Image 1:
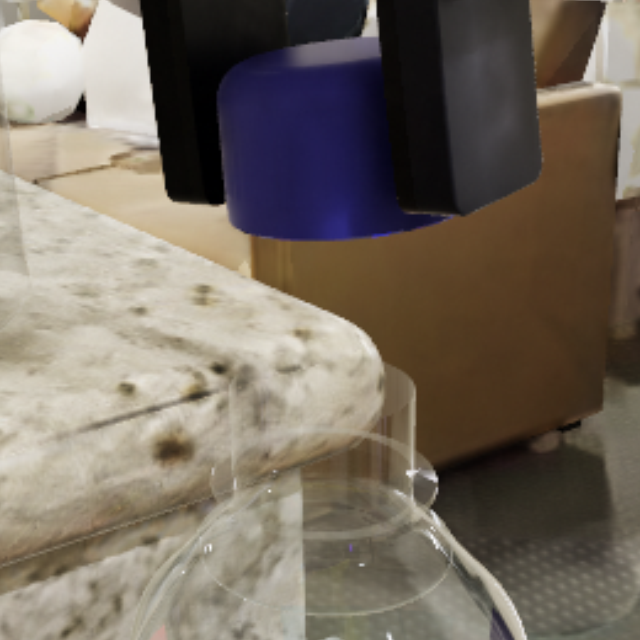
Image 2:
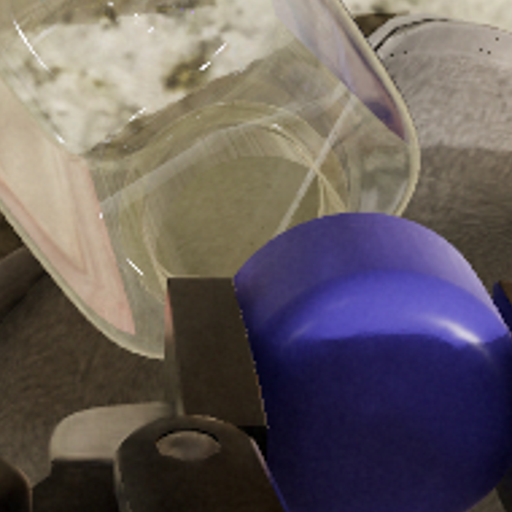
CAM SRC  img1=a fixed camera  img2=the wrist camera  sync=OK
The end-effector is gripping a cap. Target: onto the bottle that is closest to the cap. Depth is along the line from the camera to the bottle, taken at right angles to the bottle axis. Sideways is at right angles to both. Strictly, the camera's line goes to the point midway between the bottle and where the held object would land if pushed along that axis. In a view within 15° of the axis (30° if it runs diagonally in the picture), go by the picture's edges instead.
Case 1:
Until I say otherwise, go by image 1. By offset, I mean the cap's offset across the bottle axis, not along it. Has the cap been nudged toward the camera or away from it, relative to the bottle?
Toward it

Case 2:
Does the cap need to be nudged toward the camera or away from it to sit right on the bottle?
Away from it

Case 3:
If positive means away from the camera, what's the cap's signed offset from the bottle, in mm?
-4 mm

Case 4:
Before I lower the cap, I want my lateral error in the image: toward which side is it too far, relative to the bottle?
The right.

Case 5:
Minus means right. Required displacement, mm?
4 mm

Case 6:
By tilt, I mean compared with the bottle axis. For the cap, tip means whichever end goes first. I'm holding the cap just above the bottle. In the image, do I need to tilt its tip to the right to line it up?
No

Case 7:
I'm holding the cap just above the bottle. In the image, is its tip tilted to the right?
Yes

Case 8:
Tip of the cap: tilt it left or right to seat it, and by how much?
Left by 4°
